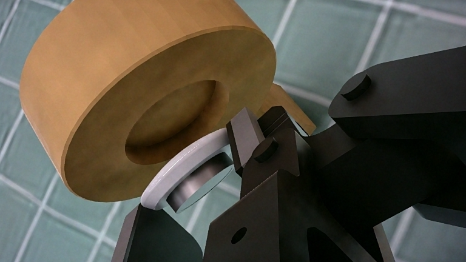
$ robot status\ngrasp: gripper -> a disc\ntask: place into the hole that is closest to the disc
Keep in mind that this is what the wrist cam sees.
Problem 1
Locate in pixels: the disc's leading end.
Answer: (179, 156)
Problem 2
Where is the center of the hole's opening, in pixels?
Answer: (179, 124)
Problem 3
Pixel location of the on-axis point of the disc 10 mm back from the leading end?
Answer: (204, 186)
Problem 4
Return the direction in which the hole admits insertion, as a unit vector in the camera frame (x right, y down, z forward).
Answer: [-0.56, -0.72, 0.41]
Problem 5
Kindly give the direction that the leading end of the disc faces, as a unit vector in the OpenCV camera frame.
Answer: [-0.64, -0.75, 0.17]
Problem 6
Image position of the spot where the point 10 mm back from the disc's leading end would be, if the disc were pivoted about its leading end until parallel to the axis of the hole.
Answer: (200, 186)
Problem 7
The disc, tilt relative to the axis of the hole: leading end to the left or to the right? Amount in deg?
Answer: Left, 4 degrees
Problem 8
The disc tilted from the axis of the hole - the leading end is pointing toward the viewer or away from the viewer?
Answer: Toward
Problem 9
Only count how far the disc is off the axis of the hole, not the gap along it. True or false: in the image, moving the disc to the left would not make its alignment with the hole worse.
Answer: False
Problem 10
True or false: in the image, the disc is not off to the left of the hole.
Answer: False
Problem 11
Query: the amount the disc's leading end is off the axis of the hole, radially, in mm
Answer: 4.8 mm
